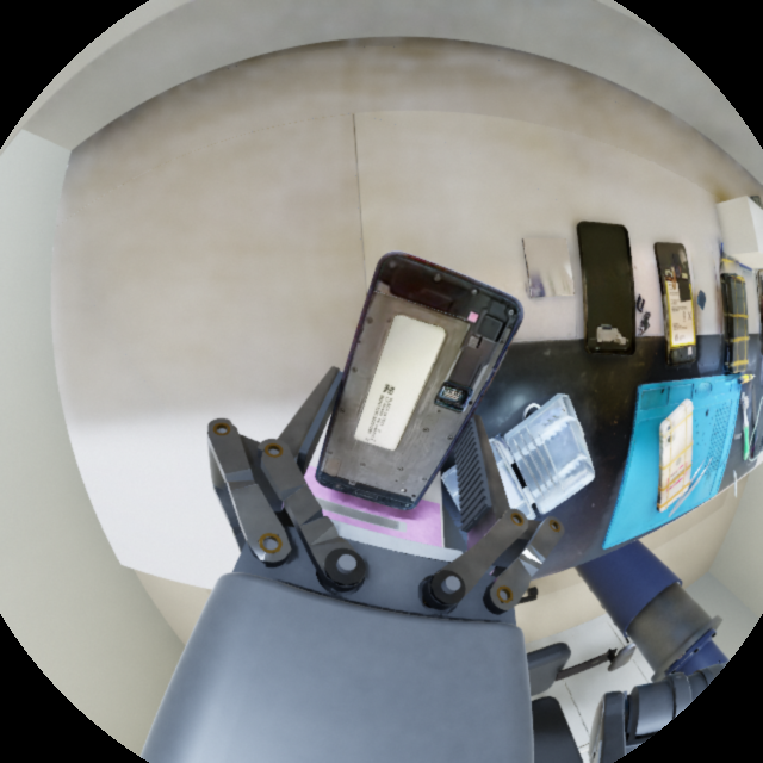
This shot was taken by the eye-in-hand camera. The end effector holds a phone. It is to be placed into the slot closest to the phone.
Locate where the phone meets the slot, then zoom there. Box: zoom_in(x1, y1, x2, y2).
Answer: zoom_in(190, 220, 560, 590)
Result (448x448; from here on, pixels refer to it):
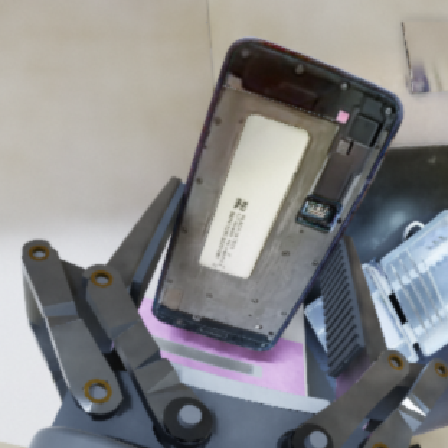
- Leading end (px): [210, 333]
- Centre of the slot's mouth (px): [198, 355]
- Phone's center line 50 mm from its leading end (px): [239, 270]
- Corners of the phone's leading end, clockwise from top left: [158, 311], [263, 343], [262, 353], [155, 321]
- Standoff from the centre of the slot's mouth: 25 mm
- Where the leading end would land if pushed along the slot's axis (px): [198, 358]
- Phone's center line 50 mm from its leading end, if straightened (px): [240, 270]

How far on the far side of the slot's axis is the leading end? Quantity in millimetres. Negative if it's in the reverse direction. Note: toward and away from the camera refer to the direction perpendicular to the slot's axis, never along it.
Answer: -2

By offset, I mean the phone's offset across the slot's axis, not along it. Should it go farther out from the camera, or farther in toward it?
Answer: Farther out from the camera, 2 mm.

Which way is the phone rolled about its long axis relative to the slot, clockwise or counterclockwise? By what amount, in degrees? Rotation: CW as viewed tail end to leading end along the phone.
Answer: Clockwise, 1 degree
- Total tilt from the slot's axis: 1 degree
